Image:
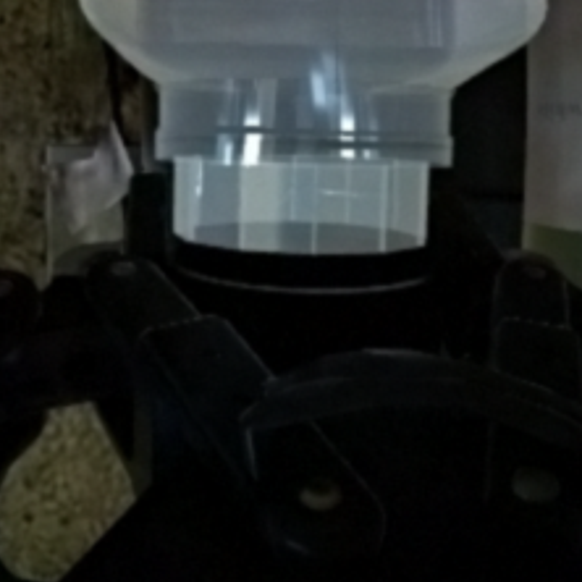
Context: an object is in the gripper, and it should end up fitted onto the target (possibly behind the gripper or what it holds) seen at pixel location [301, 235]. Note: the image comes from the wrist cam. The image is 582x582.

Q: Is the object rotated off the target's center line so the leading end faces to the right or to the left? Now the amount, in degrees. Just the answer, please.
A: 0.0 deg

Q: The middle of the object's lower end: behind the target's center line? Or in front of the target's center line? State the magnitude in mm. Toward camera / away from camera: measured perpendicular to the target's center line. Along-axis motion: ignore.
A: Can't tell exactly from this view: probably between 10 mm in front and 6 mm behind. I'd look again from closer, or from another side.

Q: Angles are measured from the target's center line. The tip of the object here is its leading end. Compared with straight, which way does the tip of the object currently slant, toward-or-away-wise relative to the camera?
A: Toward the camera

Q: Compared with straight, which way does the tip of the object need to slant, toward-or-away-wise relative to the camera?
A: Away from the camera

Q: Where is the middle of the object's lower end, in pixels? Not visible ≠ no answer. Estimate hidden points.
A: (304, 257)

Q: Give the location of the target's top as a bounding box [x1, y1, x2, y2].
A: [176, 220, 427, 254]

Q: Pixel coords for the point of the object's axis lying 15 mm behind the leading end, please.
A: (301, 332)

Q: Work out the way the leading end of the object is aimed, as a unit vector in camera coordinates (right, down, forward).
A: [0.00, -0.99, -0.14]

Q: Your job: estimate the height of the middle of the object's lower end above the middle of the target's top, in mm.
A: 4 mm

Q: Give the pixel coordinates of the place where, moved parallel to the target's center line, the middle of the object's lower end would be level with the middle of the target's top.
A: (305, 234)
